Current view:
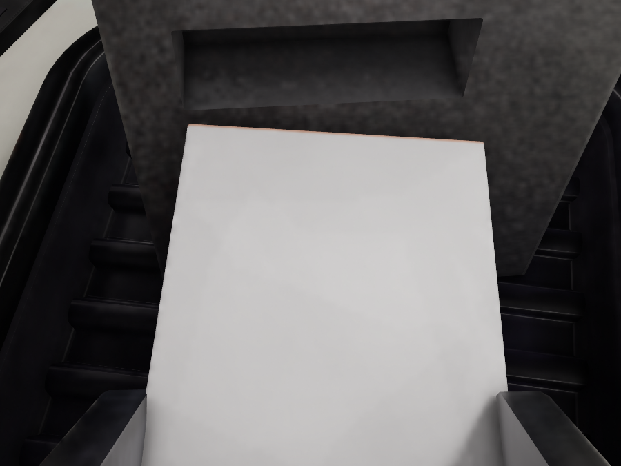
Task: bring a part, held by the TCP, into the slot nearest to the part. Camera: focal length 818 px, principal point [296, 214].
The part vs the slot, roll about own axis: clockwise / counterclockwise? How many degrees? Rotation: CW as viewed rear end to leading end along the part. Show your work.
Across its leading end, its midline runs from [191, 154] to [473, 171]
Matched to the slot, that would run from [191, 156] to [473, 169]
So it's rolled about 1° clockwise
Final answer: Clockwise, 1°
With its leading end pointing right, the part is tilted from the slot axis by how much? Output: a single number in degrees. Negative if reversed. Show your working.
Leading end at [332, 162]
30 mm back along its center line: [327, 329]
If it were straight, that would be at [351, 328]
The difference has a component of 24.8 px left
At about 6.96 px/mm, that's 24.8 / 6.96 = 3.6 mm
Its rear end leans asin(3.6 / 30) = 7° that way, so its leading end points right
Final answer: 7
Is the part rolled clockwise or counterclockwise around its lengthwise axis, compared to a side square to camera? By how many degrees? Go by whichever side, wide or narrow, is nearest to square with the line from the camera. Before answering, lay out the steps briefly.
Across its leading end, its midline runs from [191, 154] to [473, 171]
Square to the camera, that would run from [192, 158] to [474, 166]
So it's rolled about 3° clockwise
Final answer: Clockwise, 3°
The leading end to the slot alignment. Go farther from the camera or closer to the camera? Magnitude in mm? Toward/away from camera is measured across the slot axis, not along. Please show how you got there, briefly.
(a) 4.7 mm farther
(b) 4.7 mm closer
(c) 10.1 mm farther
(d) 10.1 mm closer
Leading end at [332, 162], slot at [326, 66]
Gap along the axis ≈ 11.9 mm
Pushed straight in, it lands at [325, 108]
Its miss has a component of 41.4 px farther from the camera
Scale that way ≈ 4.09 px/mm
Offset = 41.4 / 4.09 = 10.1 mm
Final answer: d
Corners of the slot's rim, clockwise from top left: [170, 30], [483, 17], [462, 97], [183, 110]
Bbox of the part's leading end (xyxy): [187, 122, 484, 199]
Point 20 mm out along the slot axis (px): [338, 164]
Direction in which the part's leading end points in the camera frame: [0.05, -0.84, 0.55]
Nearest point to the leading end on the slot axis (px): [333, 122]
